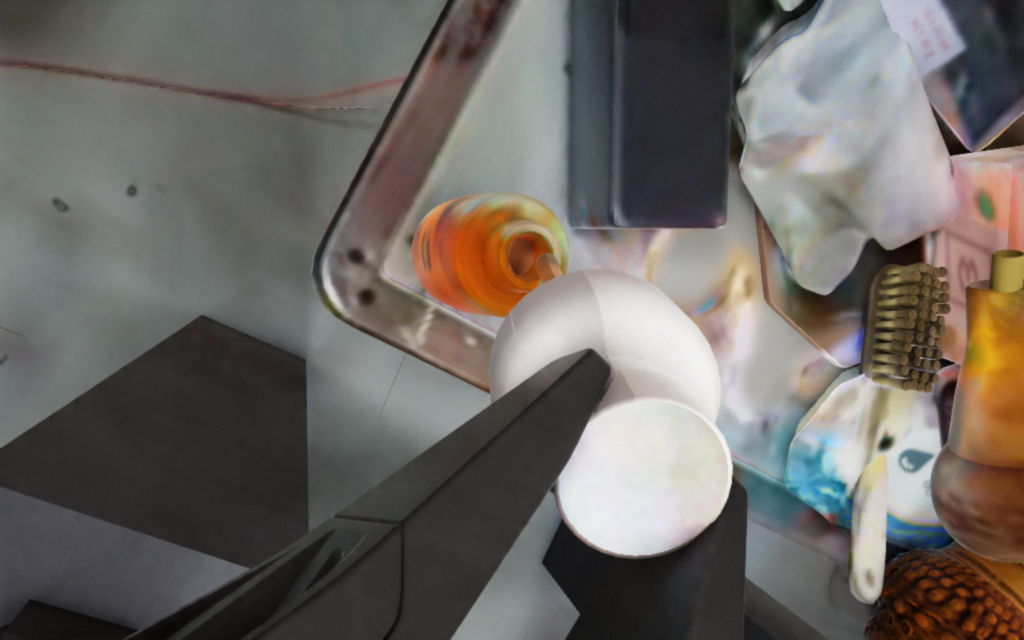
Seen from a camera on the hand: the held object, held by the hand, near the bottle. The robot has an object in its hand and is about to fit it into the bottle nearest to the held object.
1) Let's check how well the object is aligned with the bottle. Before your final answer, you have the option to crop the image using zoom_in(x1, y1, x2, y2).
zoom_in(480, 180, 630, 330)
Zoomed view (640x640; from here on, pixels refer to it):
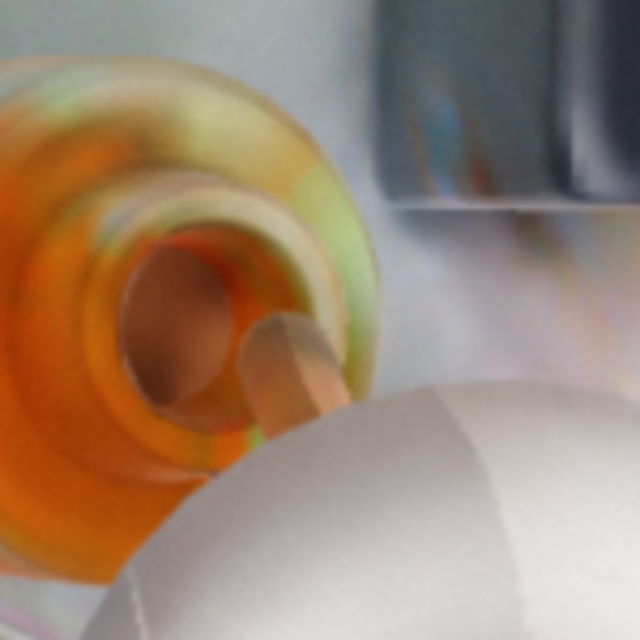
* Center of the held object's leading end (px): (284, 357)
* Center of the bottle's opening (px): (218, 327)
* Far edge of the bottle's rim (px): (314, 333)
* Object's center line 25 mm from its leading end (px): (321, 434)
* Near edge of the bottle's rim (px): (119, 322)
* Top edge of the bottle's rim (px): (224, 224)
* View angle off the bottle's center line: 18°
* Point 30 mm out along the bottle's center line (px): (365, 334)
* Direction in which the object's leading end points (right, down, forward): [-0.05, -0.27, 0.96]
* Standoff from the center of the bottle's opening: 7.0 mm
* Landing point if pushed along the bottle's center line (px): (252, 355)
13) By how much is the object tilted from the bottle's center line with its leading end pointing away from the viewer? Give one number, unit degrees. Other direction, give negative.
13
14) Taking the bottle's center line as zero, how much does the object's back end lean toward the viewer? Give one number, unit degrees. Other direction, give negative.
13
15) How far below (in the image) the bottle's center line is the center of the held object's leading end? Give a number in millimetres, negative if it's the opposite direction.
1.8
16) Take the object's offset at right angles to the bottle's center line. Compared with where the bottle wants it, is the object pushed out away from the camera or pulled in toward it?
Pushed out
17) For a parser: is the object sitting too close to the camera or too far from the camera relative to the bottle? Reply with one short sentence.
It is too far from the camera.
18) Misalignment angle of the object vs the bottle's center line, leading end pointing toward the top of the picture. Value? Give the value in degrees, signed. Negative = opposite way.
10
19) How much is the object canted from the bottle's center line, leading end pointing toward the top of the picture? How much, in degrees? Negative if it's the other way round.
10
